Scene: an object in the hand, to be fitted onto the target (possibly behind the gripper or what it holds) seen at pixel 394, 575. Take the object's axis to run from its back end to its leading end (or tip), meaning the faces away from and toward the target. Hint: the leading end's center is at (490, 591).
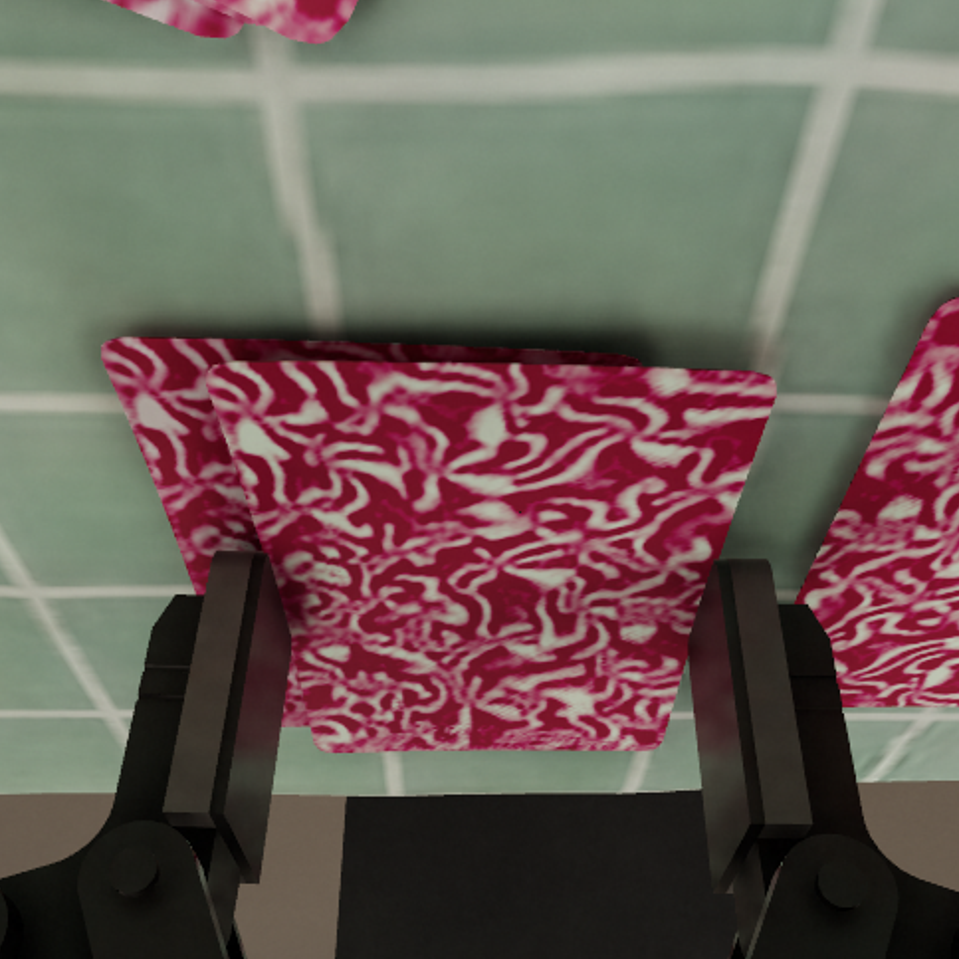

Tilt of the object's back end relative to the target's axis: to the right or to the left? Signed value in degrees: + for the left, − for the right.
1
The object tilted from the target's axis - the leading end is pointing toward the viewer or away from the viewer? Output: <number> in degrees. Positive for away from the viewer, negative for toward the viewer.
0
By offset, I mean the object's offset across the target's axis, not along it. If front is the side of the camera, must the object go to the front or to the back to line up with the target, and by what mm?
To the back, 3.3 mm.
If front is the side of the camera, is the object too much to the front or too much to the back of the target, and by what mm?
Too much to the front, 3.3 mm.
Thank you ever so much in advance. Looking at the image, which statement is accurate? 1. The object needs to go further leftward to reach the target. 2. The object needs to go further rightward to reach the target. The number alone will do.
1
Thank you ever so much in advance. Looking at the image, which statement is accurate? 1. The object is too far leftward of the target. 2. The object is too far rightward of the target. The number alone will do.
2
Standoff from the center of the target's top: 0.44 cm
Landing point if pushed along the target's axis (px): (490, 564)
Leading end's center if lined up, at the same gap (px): (392, 602)
